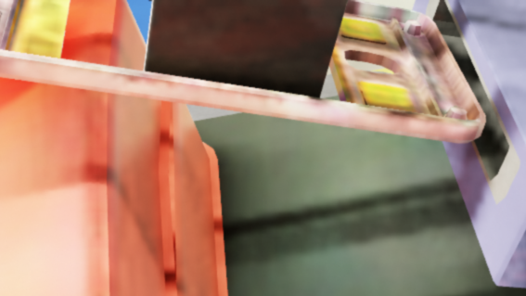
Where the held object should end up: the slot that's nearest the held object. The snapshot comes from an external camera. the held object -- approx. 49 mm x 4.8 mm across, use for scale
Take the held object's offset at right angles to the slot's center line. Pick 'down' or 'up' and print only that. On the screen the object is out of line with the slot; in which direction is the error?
up
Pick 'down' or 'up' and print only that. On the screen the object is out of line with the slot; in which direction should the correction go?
down
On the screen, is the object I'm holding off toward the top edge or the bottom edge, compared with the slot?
top
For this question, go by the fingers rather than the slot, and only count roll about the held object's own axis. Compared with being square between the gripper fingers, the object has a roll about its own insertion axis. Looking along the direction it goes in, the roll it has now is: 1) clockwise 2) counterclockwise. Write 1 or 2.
2
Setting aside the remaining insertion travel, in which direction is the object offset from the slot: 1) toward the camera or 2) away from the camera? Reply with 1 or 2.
2
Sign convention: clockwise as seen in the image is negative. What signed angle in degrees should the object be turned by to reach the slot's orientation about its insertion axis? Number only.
-6
